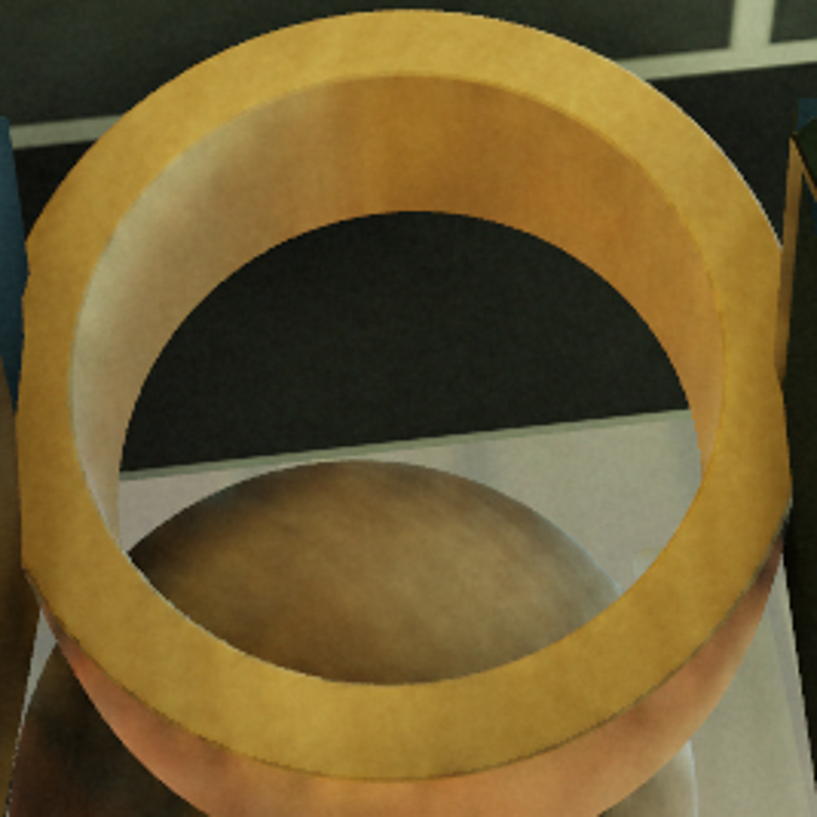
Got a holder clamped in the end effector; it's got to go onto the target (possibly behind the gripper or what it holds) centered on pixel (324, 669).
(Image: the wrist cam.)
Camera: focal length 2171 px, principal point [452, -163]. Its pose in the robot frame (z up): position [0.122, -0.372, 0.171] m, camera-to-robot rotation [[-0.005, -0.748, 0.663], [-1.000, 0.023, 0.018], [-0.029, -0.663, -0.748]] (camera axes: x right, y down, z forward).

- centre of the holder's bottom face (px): [409, 471]
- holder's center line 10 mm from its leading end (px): [401, 395]
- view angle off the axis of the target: 21.1°
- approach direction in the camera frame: [0.03, 0.66, 0.75]
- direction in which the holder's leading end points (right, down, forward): [0.02, 0.62, 0.78]

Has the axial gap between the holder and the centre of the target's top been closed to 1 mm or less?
no
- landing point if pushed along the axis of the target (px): [415, 530]
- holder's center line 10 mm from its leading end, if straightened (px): [401, 385]

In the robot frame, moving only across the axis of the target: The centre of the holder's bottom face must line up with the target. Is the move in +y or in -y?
+y

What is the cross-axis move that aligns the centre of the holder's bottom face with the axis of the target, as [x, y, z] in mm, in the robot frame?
[-8.0, 5.0, 0.0]

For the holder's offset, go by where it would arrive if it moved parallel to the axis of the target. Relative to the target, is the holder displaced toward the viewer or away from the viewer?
Away from the viewer

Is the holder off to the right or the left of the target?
It's off to the right.

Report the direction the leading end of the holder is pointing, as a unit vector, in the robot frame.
[0.06, 0.00, -1.00]

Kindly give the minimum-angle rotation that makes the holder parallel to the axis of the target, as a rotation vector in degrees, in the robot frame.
[0, 3, 0]

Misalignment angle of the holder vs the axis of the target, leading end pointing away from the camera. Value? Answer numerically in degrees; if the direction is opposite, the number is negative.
3.3

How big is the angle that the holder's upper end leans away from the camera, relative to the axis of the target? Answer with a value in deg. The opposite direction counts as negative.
-3.3
